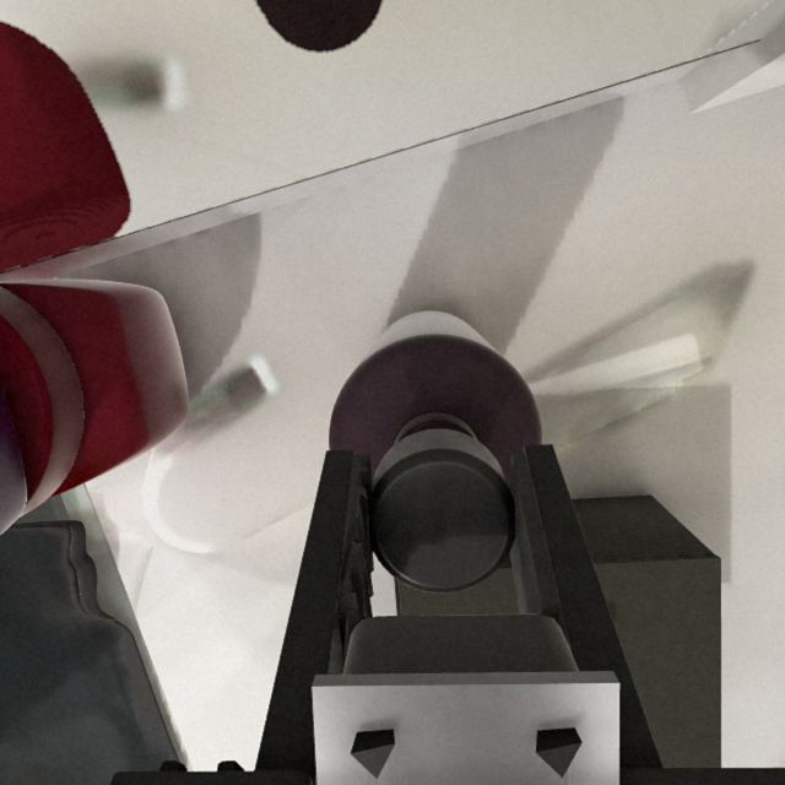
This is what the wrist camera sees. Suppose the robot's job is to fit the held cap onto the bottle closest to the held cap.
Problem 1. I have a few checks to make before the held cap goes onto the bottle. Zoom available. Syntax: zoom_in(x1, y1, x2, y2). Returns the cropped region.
zoom_in(340, 370, 590, 620)
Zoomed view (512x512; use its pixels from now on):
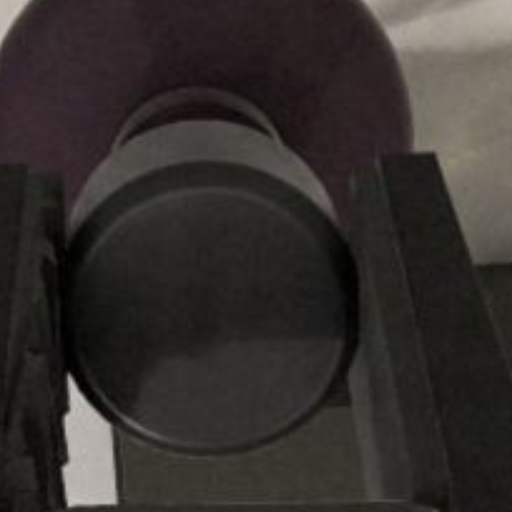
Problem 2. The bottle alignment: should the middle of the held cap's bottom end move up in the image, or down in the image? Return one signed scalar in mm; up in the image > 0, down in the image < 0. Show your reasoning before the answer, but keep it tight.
Leading end at [202, 253], bottle at [198, 194]
Gap along the axis ≈ 21.1 mm
Pushed straight on, it lands at [199, 208]
Its miss has a component of 14.0 px down in the image
Scale that way ≈ 7.06 px/mm
Offset = 14.0 / 7.06 = 2.0 mm
So: 2.0
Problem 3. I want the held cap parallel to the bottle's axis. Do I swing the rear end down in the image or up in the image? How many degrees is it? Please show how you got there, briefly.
Leading end at [202, 253]
20 mm back along its center line: [207, 308]
If it were straight, that would be at [206, 307]
The difference has a component of 1.2 px down in the image
At about 8.75 px/mm, that's 1.2 / 8.75 = 0.1 mm
Its rear end leans asin(0.1 / 20) = 0° that way
So: 0°
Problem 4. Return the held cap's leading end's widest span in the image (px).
275 px
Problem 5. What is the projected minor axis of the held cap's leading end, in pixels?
264 px
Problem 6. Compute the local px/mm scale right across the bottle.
7.2
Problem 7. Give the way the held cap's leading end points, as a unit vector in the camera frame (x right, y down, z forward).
[0.04, -0.16, 0.99]
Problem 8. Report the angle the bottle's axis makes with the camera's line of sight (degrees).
15°
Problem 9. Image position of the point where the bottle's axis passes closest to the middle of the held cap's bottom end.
[202, 238]
